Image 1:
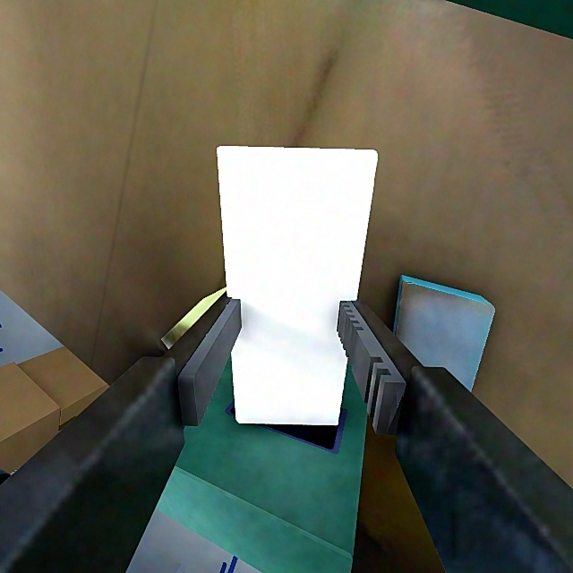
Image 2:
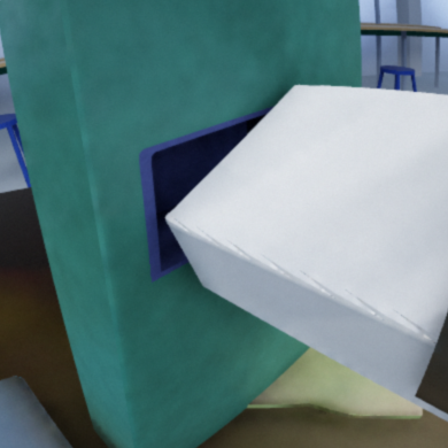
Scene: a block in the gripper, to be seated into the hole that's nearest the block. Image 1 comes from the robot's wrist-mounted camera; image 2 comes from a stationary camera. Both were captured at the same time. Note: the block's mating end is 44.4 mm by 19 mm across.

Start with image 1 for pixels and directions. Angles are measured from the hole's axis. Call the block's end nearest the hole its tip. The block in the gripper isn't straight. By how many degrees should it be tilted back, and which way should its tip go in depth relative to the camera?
5°, tip toward the camera
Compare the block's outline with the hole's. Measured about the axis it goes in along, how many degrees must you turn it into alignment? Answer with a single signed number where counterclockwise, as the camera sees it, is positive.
-22 degrees
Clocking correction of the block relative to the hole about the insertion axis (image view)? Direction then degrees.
CW 22 deg
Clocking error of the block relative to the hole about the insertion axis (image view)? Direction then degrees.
CCW 22 deg
